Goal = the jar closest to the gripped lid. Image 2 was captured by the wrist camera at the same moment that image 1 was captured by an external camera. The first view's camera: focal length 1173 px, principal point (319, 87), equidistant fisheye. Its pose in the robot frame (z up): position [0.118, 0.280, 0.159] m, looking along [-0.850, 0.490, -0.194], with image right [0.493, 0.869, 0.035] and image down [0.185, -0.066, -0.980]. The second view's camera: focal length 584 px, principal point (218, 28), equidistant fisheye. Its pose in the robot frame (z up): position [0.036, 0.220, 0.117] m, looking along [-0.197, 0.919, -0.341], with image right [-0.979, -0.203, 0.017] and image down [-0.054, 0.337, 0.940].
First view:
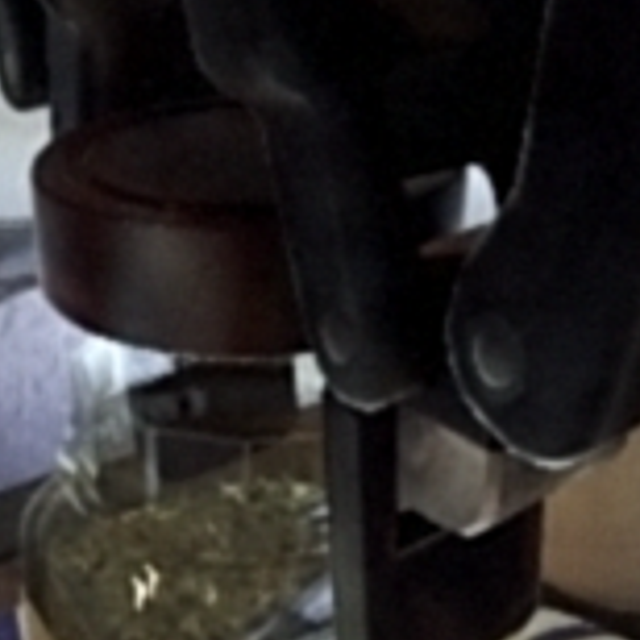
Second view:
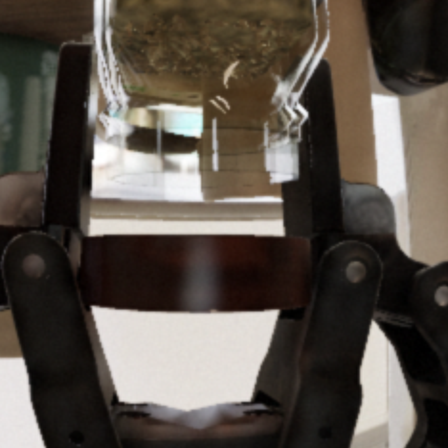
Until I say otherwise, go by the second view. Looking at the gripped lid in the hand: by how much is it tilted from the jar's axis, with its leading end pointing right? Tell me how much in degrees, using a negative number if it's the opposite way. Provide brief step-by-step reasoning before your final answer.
Leading end at (195, 242)
10 mm back along its center line: (195, 294)
If it were straight, that would be at (196, 294)
The difference has a component of 0.8 px left
At about 5.39 px/mm, that's 0.8 / 5.39 = 0.1 mm
Its back end leans asin(0.1 / 10) = 1° that way, so its leading end points right
Final answer: 1
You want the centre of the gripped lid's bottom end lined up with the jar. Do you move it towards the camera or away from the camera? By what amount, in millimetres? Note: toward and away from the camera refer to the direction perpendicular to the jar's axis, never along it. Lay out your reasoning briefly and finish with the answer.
The second view: leading end at (195, 242), jar at (204, 180)
The first view: leading end at (251, 264), jar at (244, 362)
Let g be the gap along the axis, d the offset away from the second view's camera, and s the offset to the right in the second view
s ≈ -1.8 mm
In the second view it looks 11.7 mm out along the axis: 1.0 g + 0.09 d = 11.7
In the first view it looks 0.5 mm across the axis (right is positive): 0.8 d - 0.59 s = 0.5
Solving: g = 11.8 mm, d = -0.7 mm
Final answer: Away, 0.7 mm
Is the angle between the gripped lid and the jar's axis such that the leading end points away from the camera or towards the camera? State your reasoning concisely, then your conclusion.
If it were straight, the gripped lid would be seen about 91° from end-on
It's seen about 87° from end-on
Its back end leans 91 - 87 = 4° towards the camera, so its leading end points away from the camera
Final answer: Away
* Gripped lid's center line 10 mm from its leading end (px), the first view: (248, 171)
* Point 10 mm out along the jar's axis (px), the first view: (246, 274)
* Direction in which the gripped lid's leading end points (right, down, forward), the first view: [0.01, 0.97, 0.25]
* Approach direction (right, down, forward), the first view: [-0.03, 0.98, 0.19]
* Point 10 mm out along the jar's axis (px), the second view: (204, 232)
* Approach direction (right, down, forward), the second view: [-0.02, -0.94, 0.34]
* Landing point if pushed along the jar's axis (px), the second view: (194, 180)
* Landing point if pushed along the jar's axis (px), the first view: (249, 369)
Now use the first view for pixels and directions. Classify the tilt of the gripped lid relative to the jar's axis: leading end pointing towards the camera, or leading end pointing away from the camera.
Away
